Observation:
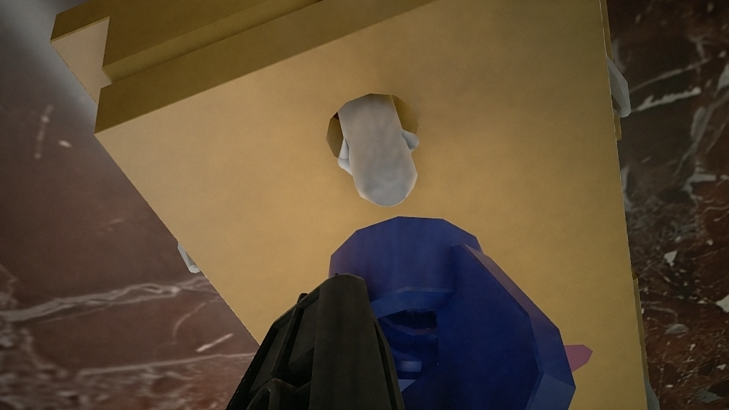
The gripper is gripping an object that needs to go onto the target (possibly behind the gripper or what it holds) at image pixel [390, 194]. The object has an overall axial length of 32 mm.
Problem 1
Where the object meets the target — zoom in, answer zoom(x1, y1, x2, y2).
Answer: zoom(270, 100, 580, 410)
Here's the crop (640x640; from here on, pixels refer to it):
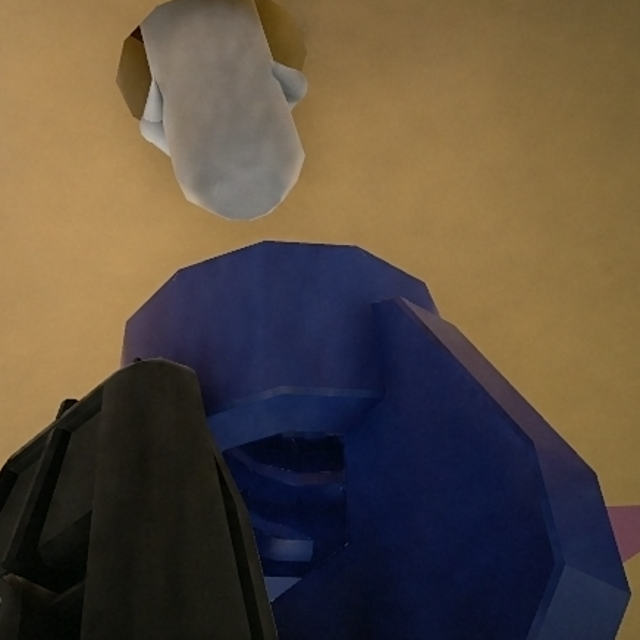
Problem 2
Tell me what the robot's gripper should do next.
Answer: Swing the object's rear end 6.6 degrees to the right and 2.3 degrees further from the camera, pivoting on its leading end. Shift the object 3.0 mm nearer to the camera. Then slide it straight on.
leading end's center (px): (282, 353)
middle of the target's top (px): (248, 195)
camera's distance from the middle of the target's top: 10.8 cm
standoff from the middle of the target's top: 12.1 mm
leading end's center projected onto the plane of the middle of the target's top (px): (247, 226)
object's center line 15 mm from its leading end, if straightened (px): (335, 545)
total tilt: 7.0 degrees
